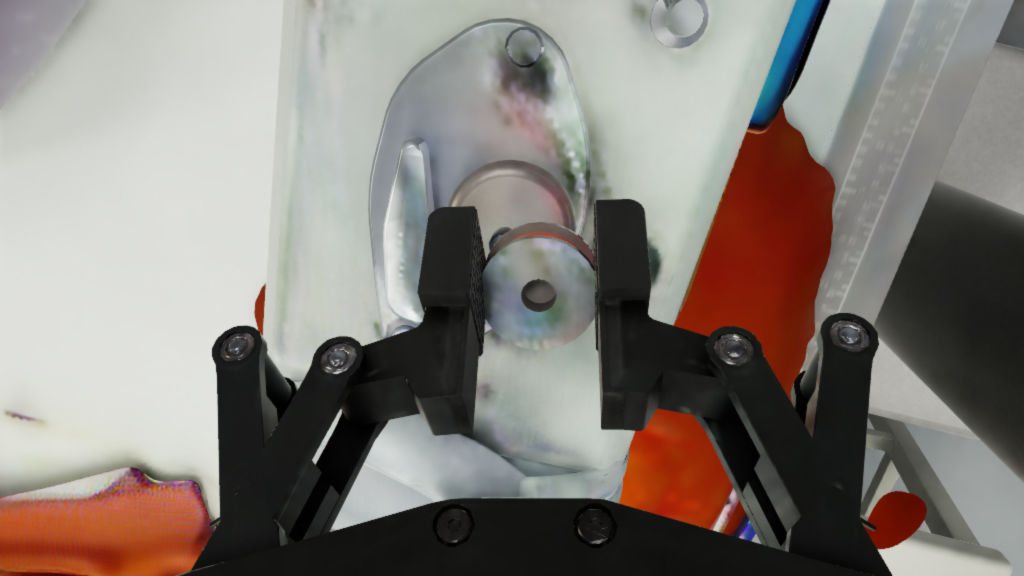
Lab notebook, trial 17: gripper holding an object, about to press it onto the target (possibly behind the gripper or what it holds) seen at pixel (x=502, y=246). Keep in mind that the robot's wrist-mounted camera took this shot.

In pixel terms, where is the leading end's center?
(541, 277)

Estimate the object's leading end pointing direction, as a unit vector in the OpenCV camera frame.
[0.08, -0.39, 0.92]

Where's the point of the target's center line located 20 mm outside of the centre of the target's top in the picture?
(490, 280)

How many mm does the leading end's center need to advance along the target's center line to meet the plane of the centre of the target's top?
8.2 mm

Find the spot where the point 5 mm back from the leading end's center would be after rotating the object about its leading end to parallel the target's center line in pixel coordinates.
(539, 286)

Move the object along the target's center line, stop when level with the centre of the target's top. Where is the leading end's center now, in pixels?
(543, 263)

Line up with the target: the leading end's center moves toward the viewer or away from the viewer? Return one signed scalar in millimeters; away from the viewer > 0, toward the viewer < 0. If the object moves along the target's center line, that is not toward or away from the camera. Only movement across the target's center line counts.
-1.4

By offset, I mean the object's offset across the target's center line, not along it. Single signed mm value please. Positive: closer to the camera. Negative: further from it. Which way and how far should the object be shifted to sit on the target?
1.4

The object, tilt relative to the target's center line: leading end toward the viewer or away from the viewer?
Toward

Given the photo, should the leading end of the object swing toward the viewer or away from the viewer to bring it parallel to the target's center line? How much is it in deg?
Away, 3°
